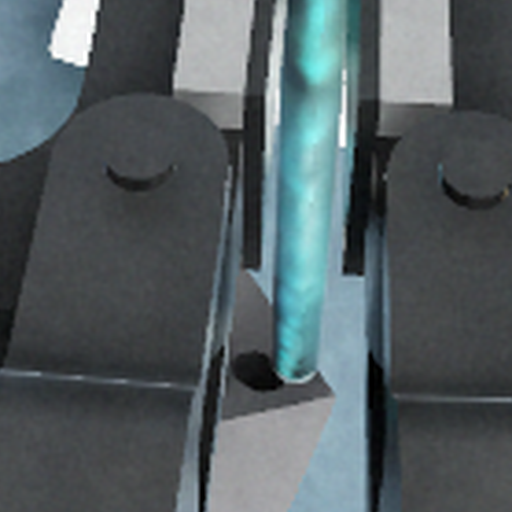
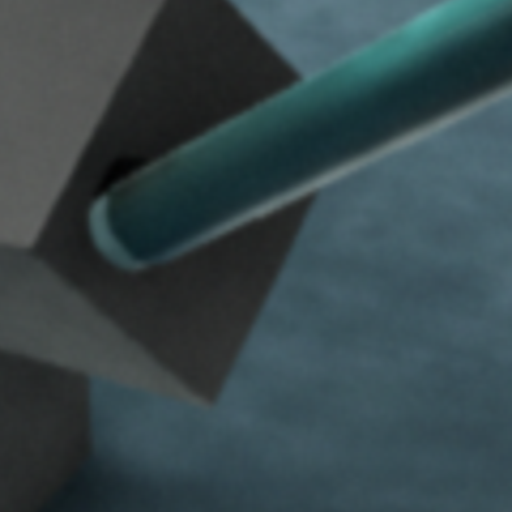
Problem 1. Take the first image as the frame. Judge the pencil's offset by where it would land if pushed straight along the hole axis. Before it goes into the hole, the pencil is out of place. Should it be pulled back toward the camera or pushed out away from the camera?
Pulled back
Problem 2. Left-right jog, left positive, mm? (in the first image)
4.3 mm
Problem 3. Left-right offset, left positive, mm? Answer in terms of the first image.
-4.3 mm
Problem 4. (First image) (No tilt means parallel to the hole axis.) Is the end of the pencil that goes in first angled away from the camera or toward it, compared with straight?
away
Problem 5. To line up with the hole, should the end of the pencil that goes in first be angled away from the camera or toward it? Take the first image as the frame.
toward
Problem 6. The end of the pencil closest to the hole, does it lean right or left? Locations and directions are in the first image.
It leans right.
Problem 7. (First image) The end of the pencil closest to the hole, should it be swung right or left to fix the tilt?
It should be swung left.
